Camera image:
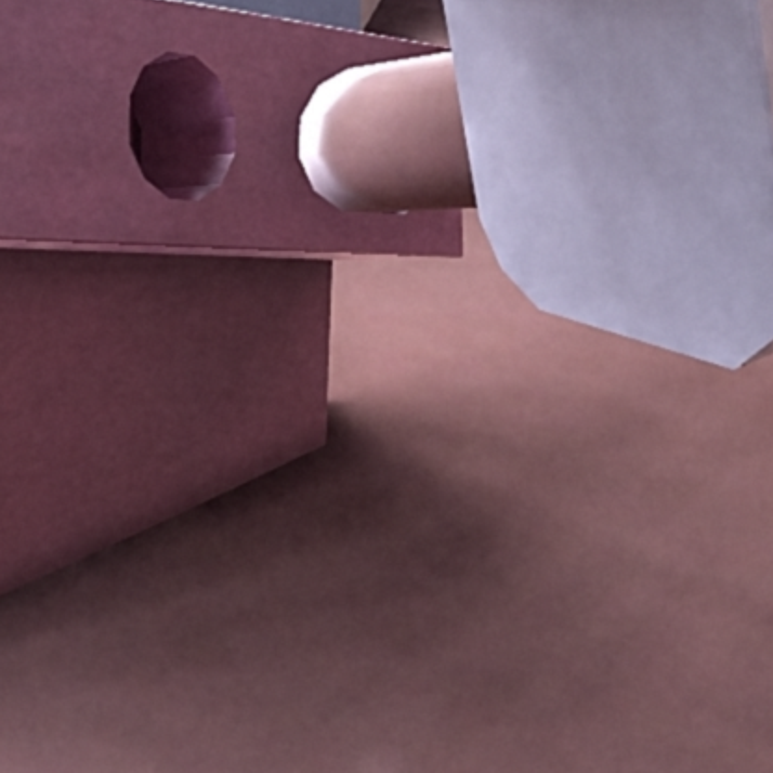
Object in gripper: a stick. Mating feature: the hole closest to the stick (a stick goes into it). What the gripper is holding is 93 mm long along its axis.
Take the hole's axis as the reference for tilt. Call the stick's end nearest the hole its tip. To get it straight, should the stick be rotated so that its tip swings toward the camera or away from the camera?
Toward the camera

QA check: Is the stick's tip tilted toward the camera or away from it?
The tip is tilted 17° away from the camera.

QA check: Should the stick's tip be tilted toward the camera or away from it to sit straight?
The tip should be tilted 17° toward the camera.

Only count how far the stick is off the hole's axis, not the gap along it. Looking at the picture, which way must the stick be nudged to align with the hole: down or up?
Up

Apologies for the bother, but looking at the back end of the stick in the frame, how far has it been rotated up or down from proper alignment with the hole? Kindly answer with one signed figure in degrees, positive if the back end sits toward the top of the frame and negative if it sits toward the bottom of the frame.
-3°
